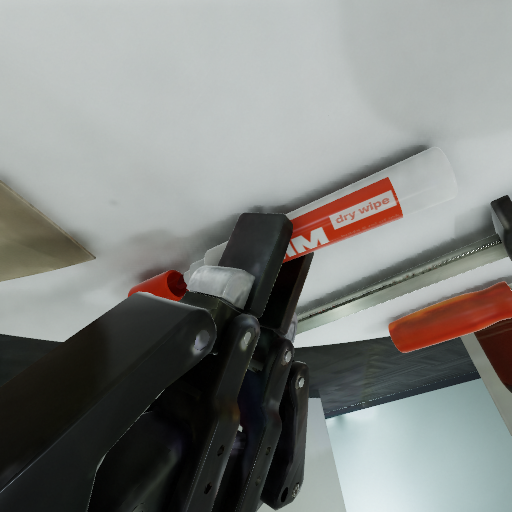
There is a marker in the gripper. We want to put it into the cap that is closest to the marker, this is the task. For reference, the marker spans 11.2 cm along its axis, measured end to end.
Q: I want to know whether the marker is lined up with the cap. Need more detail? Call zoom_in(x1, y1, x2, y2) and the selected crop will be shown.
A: zoom_in(120, 240, 220, 340)
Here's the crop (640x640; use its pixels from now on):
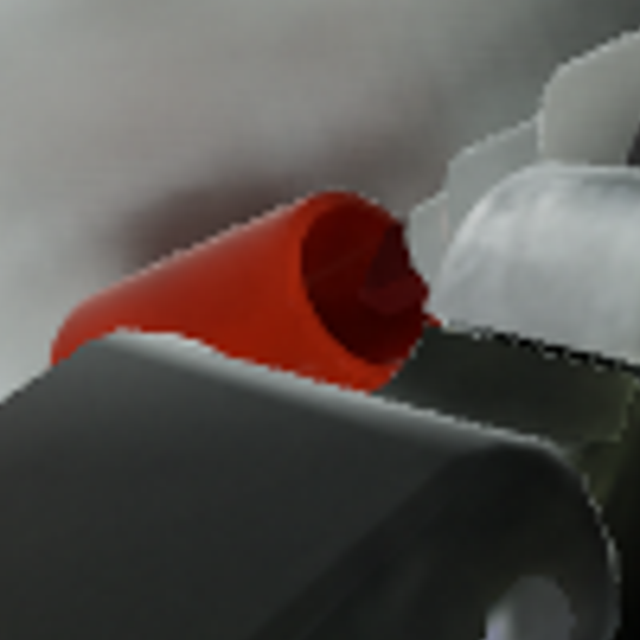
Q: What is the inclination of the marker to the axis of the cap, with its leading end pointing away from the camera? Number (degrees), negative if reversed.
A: -5
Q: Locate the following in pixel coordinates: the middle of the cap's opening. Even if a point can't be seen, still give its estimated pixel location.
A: (367, 285)
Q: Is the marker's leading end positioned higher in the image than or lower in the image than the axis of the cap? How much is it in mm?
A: 0 mm
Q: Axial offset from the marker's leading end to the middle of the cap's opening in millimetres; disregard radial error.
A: 0 mm
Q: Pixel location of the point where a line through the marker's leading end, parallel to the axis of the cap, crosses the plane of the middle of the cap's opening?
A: (368, 290)
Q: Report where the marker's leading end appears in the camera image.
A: (373, 288)
